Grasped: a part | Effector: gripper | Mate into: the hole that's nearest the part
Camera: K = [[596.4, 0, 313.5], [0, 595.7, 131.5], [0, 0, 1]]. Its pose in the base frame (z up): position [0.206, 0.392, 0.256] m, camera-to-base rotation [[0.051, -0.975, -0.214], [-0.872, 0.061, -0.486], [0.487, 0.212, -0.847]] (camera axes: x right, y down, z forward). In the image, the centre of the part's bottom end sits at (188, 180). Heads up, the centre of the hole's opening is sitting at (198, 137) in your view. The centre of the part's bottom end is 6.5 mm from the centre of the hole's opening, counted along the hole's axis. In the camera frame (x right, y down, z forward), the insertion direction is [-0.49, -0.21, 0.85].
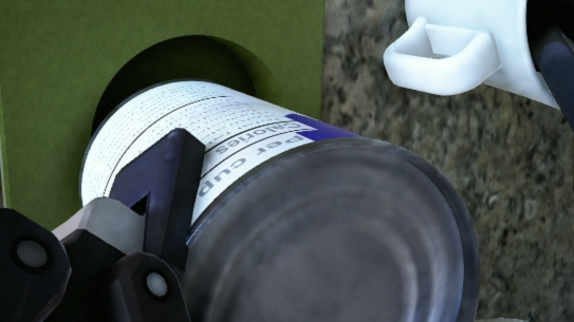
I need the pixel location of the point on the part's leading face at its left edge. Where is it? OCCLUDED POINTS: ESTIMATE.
(79, 196)
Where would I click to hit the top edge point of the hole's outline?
(193, 34)
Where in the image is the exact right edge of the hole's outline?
(288, 125)
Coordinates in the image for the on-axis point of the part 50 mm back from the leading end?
(234, 224)
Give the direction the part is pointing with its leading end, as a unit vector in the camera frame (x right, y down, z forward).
[-0.45, -0.18, 0.87]
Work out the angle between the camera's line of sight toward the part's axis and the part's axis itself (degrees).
22°
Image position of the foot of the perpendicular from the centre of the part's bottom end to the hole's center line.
(203, 141)
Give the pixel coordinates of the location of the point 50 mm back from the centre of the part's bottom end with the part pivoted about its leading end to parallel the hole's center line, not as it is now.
(241, 228)
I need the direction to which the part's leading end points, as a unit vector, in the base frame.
[-0.03, -0.04, -1.00]
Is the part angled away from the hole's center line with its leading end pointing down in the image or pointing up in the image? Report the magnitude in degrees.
down, 2°
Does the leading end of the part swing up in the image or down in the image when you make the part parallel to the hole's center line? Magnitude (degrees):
up, 2°
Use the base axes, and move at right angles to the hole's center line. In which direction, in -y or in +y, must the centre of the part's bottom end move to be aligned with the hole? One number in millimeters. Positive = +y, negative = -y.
-5.7
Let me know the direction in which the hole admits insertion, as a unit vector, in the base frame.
[0.00, 0.00, -1.00]
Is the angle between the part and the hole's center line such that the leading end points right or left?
right
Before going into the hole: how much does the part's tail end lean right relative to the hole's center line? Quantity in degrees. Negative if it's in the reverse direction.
-2
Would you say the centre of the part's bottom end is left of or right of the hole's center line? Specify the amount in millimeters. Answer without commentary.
left, 6.5 mm
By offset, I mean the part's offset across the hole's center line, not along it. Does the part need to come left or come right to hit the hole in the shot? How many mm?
Right, 6.5 mm
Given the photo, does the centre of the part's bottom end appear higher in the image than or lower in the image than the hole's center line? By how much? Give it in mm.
lower, 13.9 mm
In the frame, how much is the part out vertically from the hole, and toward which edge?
13.9 mm, toward the bottom edge
